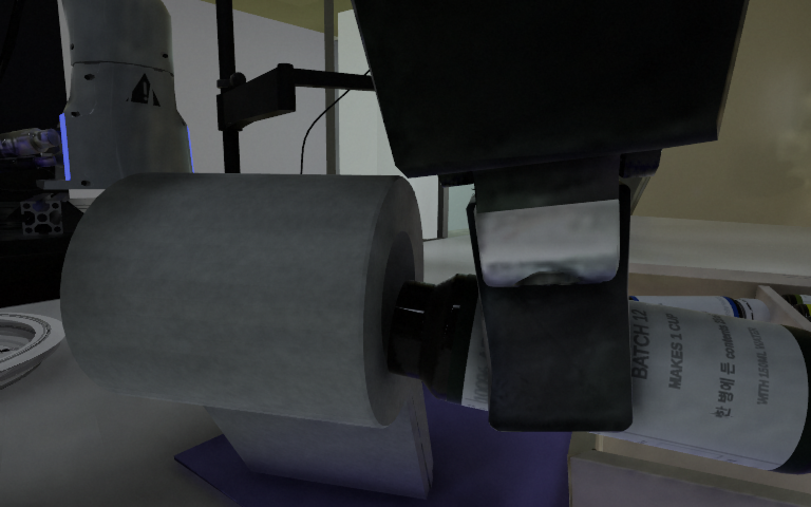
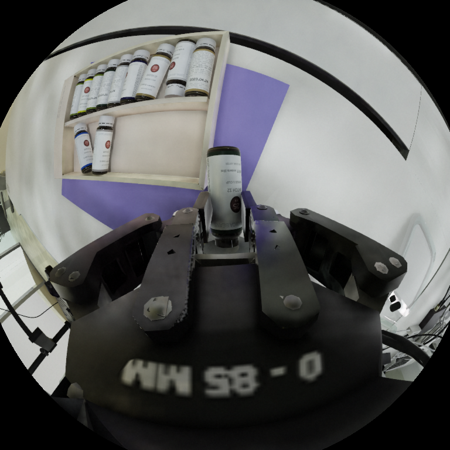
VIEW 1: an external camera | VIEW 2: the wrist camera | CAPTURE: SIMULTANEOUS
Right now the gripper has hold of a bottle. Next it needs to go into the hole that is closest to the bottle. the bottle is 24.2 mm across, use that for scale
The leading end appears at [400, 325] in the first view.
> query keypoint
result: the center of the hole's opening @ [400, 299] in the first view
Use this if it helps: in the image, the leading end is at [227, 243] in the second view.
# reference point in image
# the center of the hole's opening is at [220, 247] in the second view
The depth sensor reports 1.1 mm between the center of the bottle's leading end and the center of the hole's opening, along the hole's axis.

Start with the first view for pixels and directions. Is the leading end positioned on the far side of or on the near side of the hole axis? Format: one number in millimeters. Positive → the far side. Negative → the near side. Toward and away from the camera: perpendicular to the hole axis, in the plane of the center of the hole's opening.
-3

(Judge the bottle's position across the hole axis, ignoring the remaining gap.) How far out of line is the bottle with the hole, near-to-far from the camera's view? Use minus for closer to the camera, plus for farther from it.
-3 mm

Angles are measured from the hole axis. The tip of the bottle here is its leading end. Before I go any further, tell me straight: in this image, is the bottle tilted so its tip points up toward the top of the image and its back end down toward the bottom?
Yes

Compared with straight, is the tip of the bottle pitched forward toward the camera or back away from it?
The tip is pitched forward toward the camera.

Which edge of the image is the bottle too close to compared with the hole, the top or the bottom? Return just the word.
bottom

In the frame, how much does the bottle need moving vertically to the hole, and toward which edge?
5 mm, toward the top edge
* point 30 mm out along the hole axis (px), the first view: [555, 310]
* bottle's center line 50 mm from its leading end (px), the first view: [677, 377]
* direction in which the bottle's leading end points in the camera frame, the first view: [-0.97, -0.15, 0.19]
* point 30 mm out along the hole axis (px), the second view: [218, 208]
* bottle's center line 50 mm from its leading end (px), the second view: [224, 176]
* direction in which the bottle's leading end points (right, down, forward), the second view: [0.04, 0.97, 0.25]
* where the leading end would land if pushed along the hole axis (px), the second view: [227, 244]
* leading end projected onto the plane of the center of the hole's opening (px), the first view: [394, 325]
